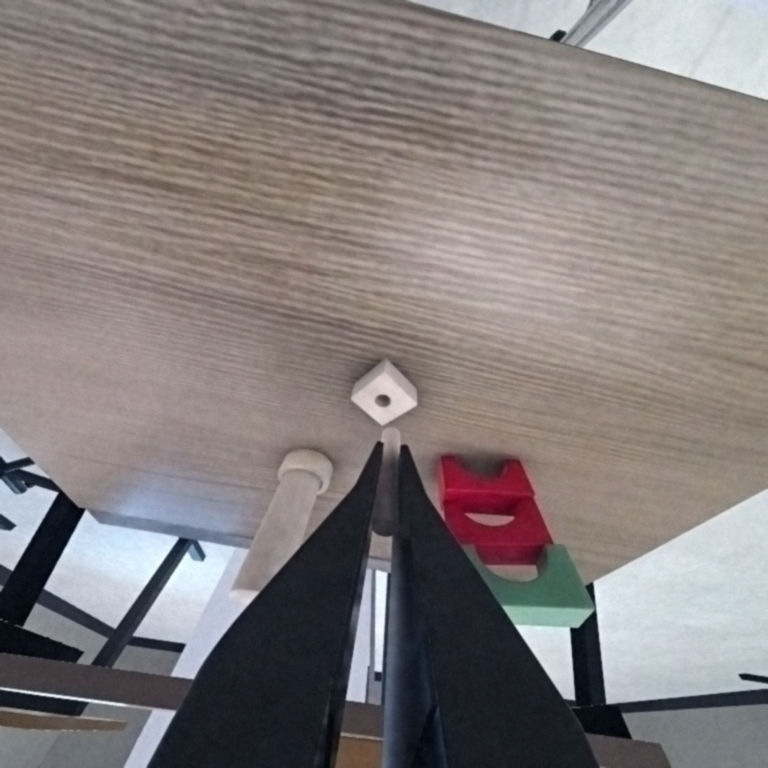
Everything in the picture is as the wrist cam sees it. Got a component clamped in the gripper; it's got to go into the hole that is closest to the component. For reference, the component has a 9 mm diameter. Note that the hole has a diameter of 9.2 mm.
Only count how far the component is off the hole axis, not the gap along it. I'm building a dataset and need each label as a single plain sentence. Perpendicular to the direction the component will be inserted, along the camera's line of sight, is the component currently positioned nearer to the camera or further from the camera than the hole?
It is positioned nearer to the camera.
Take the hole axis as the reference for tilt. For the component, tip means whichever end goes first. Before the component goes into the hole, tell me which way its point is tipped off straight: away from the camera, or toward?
Away
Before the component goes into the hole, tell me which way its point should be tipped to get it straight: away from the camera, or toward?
Toward
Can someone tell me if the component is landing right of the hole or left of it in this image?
It's landing right of it.
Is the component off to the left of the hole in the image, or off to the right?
It's off to the right.
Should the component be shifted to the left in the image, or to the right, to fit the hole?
It should be shifted to the left.
